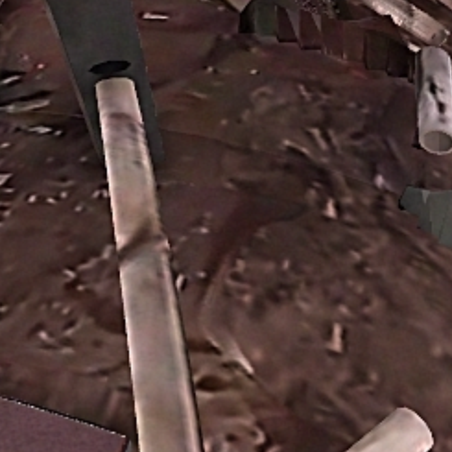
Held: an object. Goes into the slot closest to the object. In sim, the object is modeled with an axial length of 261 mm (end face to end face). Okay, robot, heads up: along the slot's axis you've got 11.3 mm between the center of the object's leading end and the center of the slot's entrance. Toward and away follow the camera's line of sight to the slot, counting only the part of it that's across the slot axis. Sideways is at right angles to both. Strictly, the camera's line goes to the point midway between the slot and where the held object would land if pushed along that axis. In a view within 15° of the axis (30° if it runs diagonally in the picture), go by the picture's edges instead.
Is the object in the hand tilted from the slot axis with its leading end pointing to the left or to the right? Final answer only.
right

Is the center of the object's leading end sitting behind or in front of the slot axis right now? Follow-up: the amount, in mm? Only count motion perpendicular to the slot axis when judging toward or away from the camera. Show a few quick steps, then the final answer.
Leading end at [114, 82], slot at [110, 67]
Gap along the axis ≈ 11.3 mm
Pushed straight in, it lands at [105, 67]
Its miss has a component of 1.4 px toward the viewer
Scale that way ≈ 1.84 px/mm
Offset = 1.4 / 1.84 = 0.8 mm
Final answer: 0.8 mm in front

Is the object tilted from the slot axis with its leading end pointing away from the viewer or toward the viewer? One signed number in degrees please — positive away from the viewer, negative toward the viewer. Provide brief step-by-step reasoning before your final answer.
Leading end at [114, 82]
50 mm back along its center line: [125, 144]
If it were straight, that would be at [157, 161]
The difference has a component of 24.4 px toward the viewer
At about 1.95 px/mm, that's 24.4 / 1.95 = 12.5 mm
Its back end leans asin(12.5 / 50) = 14° that way, so its leading end points away from the viewer
Final answer: 14
